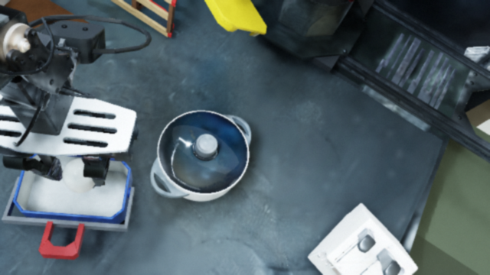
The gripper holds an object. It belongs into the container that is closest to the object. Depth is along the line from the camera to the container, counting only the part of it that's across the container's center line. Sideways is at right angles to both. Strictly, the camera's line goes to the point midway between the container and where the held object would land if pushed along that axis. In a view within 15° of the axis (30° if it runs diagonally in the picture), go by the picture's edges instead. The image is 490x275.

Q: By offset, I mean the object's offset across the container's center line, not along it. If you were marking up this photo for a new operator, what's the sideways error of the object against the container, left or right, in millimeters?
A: Right, 11.2 mm
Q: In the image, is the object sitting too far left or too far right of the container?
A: Right
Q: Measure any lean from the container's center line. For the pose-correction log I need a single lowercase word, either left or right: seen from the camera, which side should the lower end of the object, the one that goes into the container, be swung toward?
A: left
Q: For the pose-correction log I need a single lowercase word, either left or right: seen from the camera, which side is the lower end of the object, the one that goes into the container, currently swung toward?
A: right
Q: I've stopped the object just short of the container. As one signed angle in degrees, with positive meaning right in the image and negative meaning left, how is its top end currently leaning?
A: -6°
